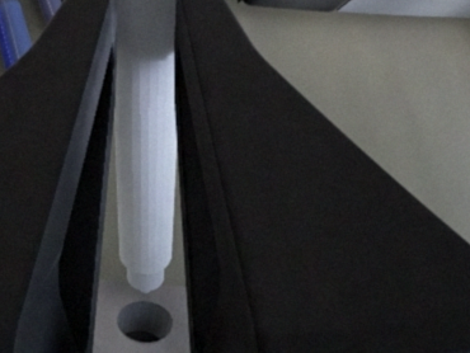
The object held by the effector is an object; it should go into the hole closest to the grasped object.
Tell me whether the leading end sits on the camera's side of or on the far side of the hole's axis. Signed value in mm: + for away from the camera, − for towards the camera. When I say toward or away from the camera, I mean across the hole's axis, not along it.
9

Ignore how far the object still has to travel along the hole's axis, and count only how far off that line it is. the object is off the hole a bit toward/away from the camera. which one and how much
away, 9 mm

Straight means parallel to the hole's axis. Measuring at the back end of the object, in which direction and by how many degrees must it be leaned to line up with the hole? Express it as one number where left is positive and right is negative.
-4°

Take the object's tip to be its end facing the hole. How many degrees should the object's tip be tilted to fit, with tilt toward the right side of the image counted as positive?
-4°

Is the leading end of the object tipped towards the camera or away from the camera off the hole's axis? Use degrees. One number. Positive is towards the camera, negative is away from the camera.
-6

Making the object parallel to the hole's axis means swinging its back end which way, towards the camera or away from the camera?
away

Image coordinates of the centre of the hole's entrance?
(144, 321)

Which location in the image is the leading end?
(145, 290)

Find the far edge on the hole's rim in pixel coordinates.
(148, 301)

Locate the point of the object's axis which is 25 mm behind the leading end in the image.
(145, 238)

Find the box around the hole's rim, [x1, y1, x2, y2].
[116, 300, 172, 343]

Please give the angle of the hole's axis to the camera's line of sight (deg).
34

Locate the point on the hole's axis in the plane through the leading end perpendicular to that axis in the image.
(145, 318)

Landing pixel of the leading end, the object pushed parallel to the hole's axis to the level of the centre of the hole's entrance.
(145, 293)

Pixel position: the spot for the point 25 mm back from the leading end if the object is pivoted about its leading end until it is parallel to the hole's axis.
(155, 230)
